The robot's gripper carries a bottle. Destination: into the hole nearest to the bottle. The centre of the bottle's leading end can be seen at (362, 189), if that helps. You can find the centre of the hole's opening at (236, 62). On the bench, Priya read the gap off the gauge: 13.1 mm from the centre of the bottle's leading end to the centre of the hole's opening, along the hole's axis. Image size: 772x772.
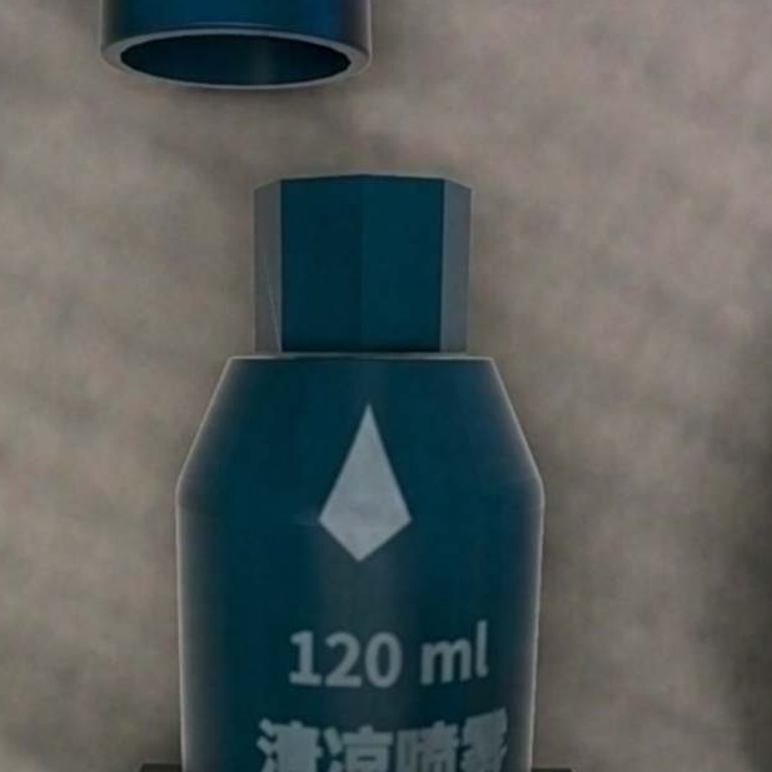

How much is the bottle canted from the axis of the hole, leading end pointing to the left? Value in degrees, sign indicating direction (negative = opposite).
1
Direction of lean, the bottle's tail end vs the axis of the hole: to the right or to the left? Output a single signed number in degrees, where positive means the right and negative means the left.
1
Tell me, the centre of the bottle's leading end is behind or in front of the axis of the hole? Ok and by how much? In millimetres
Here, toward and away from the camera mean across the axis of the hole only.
In front, 2.8 mm
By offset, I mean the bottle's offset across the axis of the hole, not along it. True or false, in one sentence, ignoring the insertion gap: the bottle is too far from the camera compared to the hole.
False, it is not too far from the camera.
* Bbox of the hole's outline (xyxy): [121, 33, 349, 85]
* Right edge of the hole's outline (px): (351, 63)
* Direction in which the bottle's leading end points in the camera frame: [0.00, -0.97, -0.24]
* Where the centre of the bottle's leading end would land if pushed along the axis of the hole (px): (364, 57)
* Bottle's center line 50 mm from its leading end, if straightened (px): (353, 634)
